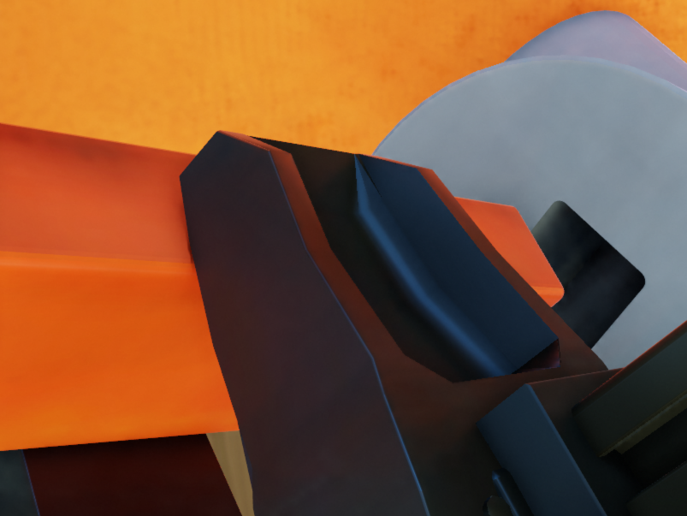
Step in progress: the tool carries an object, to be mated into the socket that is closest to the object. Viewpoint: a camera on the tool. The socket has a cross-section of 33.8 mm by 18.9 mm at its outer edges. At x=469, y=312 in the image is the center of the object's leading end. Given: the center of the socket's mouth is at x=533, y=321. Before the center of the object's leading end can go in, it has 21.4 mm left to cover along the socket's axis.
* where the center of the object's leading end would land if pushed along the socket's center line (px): x=537, y=309
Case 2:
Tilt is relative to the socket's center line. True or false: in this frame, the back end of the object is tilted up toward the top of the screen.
True
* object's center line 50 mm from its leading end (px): x=153, y=303
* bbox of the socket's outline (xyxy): [430, 196, 649, 446]
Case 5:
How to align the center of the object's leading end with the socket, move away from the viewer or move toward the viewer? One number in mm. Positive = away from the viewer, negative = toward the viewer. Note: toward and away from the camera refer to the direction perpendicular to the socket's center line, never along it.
0.8
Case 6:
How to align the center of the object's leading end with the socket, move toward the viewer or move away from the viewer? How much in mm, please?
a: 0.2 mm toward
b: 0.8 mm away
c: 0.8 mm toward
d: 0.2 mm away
b
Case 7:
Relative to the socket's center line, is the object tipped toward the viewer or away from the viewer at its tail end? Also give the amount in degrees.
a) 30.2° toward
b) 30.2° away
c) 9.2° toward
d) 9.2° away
d
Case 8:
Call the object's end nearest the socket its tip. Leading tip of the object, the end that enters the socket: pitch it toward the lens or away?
Away
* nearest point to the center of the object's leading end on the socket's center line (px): x=465, y=326
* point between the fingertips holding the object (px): x=155, y=272
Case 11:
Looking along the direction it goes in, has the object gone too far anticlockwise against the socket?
No
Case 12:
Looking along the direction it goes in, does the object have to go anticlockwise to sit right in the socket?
Yes
